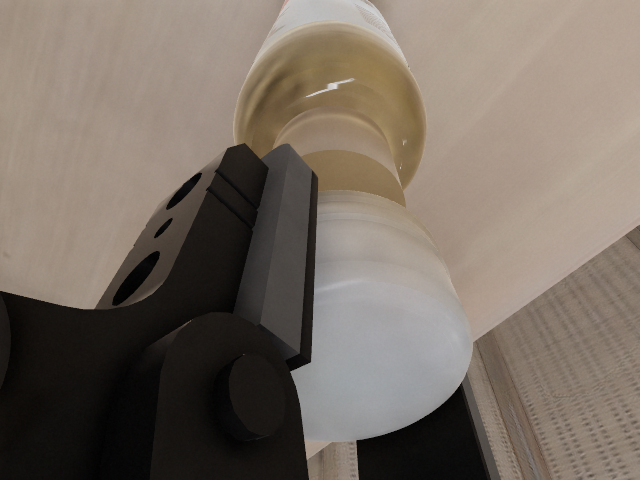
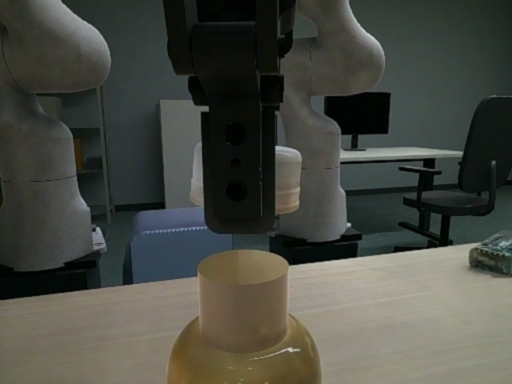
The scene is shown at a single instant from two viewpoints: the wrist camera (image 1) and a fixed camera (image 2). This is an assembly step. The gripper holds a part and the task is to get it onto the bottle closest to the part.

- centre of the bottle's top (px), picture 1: (332, 216)
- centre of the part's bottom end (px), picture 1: (333, 284)
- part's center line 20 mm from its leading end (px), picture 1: (344, 373)
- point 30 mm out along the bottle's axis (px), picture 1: (336, 311)
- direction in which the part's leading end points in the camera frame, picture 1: [-0.06, -0.58, 0.82]
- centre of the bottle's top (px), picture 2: (243, 265)
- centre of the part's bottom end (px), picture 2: (244, 201)
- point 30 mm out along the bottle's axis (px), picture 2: (242, 188)
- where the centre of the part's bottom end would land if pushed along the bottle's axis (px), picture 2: (245, 263)
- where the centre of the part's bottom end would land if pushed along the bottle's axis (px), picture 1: (330, 210)
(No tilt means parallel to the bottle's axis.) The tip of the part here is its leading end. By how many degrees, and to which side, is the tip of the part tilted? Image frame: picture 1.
4° to the left
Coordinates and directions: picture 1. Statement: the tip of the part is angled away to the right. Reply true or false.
false
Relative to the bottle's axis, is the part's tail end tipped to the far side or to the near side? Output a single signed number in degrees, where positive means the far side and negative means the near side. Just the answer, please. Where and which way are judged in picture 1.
-4
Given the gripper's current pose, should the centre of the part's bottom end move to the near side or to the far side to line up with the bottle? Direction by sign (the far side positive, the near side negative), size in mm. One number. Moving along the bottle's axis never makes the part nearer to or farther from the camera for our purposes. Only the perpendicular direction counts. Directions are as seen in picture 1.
1.7
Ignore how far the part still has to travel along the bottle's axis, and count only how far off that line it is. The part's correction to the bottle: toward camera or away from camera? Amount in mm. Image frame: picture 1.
Away from camera, 1.7 mm.
